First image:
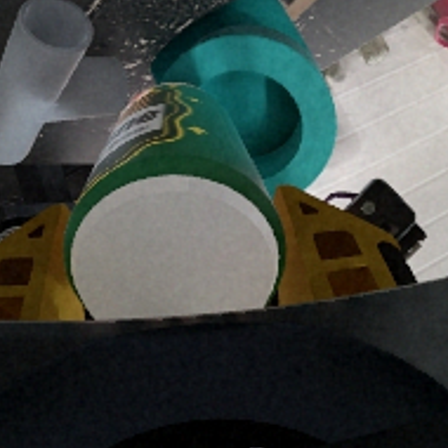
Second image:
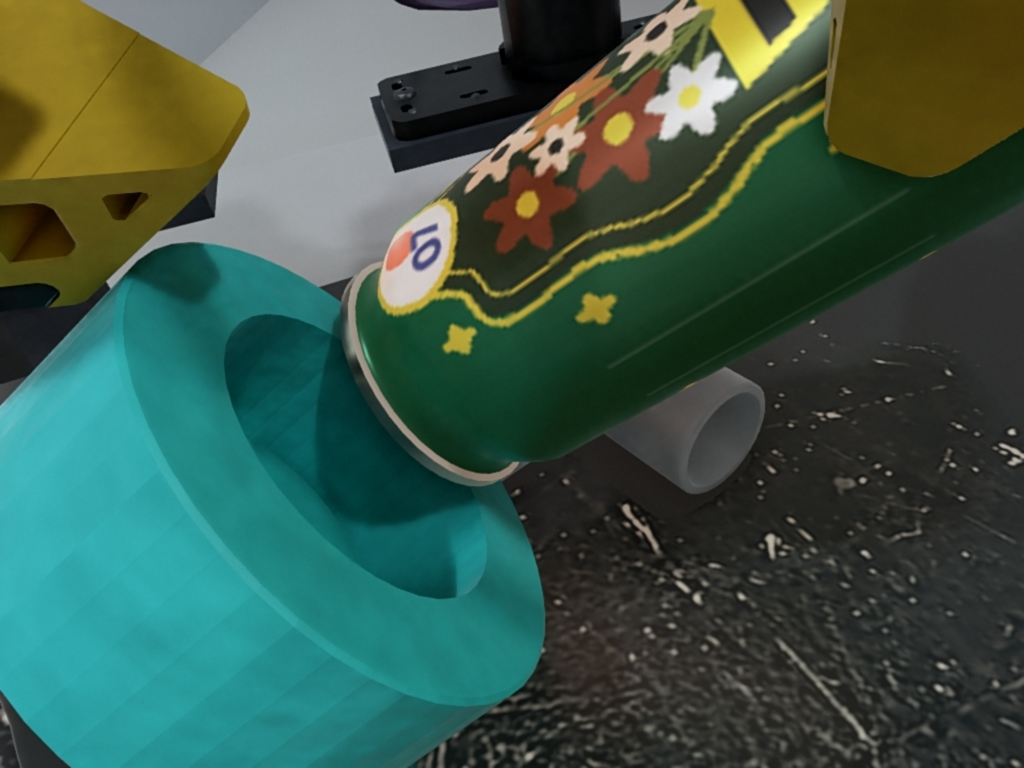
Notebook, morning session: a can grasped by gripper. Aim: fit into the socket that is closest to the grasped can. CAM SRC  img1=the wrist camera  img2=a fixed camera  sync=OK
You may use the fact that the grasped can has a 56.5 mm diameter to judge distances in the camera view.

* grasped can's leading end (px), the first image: [174, 134]
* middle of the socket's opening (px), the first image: [242, 129]
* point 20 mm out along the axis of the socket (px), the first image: [239, 145]
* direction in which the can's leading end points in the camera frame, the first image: [-0.01, -0.36, 0.93]
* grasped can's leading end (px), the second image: [436, 373]
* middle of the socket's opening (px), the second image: [369, 447]
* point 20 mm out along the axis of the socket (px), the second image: [452, 376]
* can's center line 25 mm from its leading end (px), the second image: [525, 313]
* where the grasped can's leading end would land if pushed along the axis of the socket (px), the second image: [412, 393]
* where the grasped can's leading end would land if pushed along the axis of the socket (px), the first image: [177, 129]

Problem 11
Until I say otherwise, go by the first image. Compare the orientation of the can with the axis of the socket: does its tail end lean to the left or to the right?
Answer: right

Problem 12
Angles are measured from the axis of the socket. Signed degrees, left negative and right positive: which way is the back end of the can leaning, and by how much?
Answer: +10°

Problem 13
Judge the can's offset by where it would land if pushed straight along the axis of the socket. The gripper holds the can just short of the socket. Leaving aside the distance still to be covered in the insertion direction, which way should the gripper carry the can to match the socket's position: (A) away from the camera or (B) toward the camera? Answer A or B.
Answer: B

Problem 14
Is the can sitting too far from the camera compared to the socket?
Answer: Yes

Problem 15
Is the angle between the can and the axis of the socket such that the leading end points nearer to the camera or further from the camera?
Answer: further

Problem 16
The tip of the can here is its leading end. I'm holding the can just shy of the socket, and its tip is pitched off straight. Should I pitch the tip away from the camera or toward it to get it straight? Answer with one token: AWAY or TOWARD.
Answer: TOWARD

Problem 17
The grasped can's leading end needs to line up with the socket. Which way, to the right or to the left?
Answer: right
